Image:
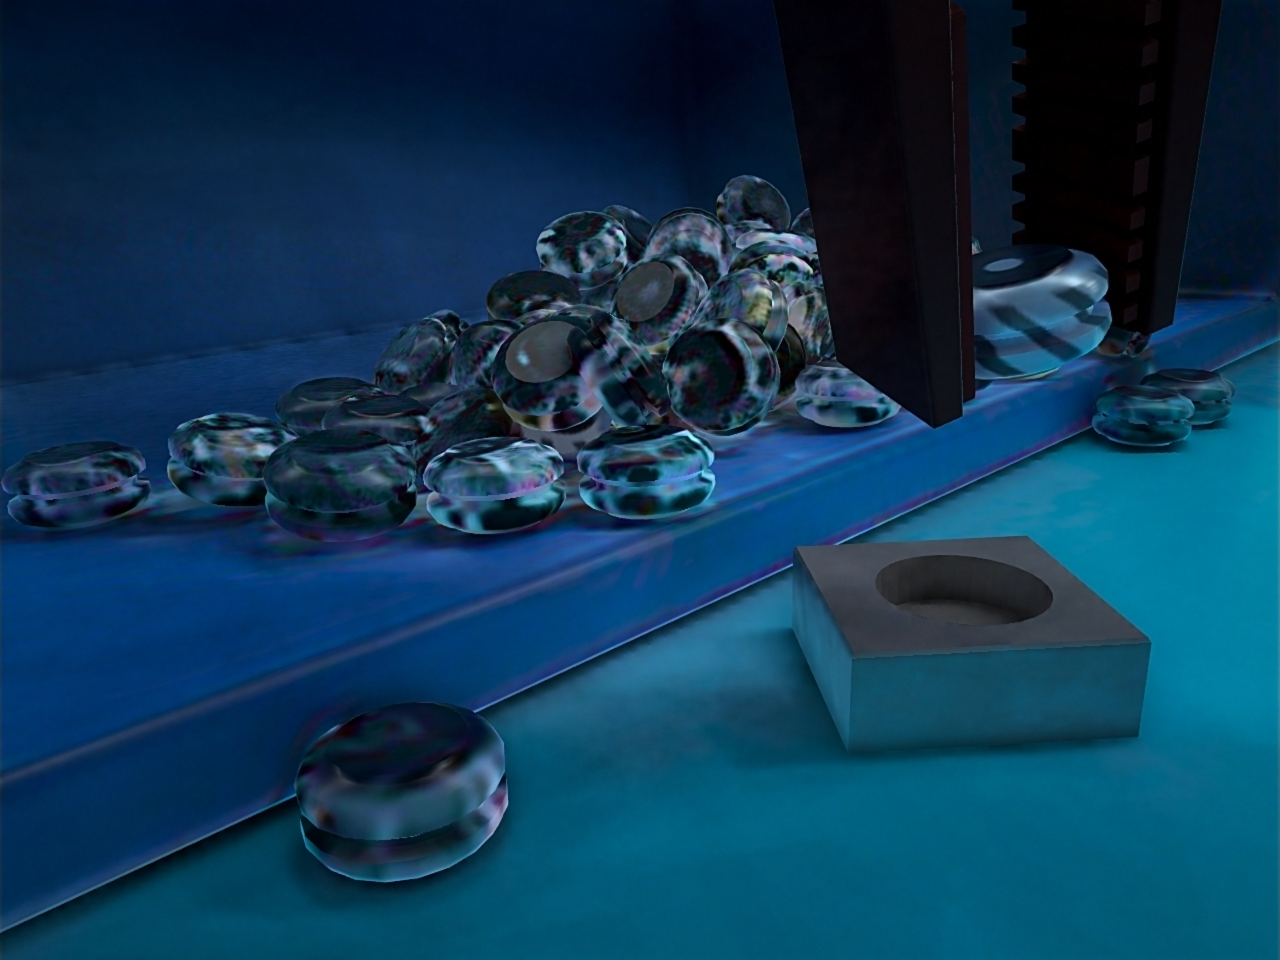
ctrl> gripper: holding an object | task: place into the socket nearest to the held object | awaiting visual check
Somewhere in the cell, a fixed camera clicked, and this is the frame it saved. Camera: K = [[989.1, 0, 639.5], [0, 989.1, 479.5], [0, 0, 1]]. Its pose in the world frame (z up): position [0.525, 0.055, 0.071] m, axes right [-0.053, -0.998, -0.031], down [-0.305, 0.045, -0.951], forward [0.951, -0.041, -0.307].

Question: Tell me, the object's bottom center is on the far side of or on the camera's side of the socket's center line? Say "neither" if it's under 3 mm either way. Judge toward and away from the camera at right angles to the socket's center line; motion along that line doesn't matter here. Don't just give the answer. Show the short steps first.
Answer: Bottom at (1014, 356), socket at (961, 587)
Gap along the axis ≈ 32.3 mm
Pushed straight in, it lands at (994, 591)
Its miss has a component of 0.7 px towards the camera
Scale that way ≈ 2.92 px/mm
Offset = 0.7 / 2.92 = 0.2 mm
Final answer: neither

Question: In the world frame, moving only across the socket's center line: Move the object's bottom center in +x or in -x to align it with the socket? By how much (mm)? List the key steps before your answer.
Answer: Move right ≈ -4.2 mm, along [-0.39, -0.92, 0.00]
Move away from the camera ≈ 0.2 mm, along [0.92, -0.39, 0.00]
x: -4.2 × -0.39 + 0.2 × 0.92 = 1.8 mm
Final answer: +x, 1.8 mm

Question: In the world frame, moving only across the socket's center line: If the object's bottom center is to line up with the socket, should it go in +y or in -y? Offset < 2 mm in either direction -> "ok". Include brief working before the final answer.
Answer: Move right ≈ -4.2 mm, along [-0.39, -0.92, 0.00]
Move away from the camera ≈ 0.2 mm, along [0.92, -0.39, 0.00]
y: -4.2 × -0.92 + 0.2 × -0.39 = 3.8 mm
Final answer: +y

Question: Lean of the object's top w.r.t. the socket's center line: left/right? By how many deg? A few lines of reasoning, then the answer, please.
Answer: Bottom at (1014, 356)
10 mm back along its center line: (1005, 280)
If it were straight, that would be at (1021, 275)
The difference has a component of 16.2 px left
At about 8.72 px/mm, that's 16.2 / 8.72 = 1.9 mm
Its top leans asin(1.9 / 10) = 11° that way, so its bottom points right
Final answer: Left, 11°

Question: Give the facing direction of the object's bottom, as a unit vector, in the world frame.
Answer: [0.10, -0.25, -0.96]

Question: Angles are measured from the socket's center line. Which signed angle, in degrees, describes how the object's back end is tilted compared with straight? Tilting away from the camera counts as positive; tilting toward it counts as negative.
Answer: -11°

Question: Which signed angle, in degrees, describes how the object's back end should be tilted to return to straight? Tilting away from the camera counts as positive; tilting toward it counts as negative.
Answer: +11°

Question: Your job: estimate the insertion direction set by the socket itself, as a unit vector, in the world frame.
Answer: [0.00, 0.00, -1.00]

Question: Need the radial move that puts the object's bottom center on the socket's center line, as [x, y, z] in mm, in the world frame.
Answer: [1.9, 3.8, 0.0]

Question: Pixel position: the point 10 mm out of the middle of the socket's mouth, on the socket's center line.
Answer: (967, 518)

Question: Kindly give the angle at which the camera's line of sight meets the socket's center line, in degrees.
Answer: 67°

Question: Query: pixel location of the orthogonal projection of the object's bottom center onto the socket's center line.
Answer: (979, 354)
